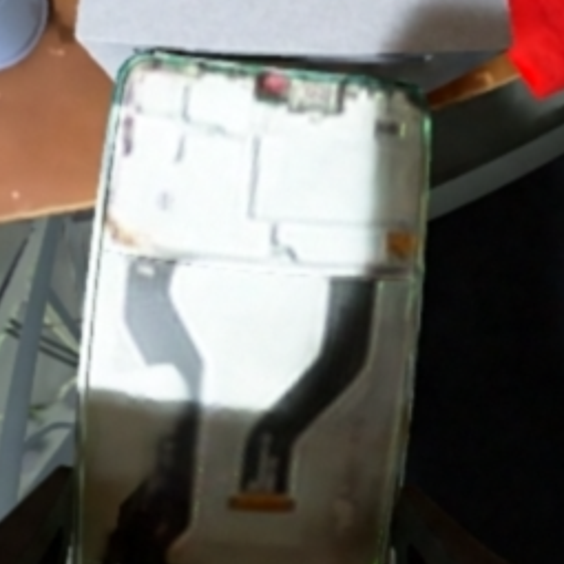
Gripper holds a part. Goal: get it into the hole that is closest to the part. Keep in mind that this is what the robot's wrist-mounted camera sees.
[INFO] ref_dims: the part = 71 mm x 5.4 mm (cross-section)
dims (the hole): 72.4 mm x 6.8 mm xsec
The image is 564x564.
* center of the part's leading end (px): (277, 69)
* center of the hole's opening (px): (285, 58)
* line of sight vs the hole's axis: 78°
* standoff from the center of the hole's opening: 4 mm
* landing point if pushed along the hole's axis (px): (278, 52)
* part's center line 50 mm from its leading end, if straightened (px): (278, 289)
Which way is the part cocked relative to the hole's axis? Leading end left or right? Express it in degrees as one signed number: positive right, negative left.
5
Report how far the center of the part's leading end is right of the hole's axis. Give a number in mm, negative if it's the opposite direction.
-2
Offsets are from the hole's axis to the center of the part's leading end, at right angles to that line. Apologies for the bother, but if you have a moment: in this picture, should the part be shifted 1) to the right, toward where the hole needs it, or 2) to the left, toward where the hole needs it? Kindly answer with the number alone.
1
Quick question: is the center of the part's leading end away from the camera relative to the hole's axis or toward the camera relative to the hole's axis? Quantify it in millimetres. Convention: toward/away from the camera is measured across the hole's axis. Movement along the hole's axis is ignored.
Unclear from this view: somewhere between 10 mm toward and 1 mm away. A closer look or another angle would help.
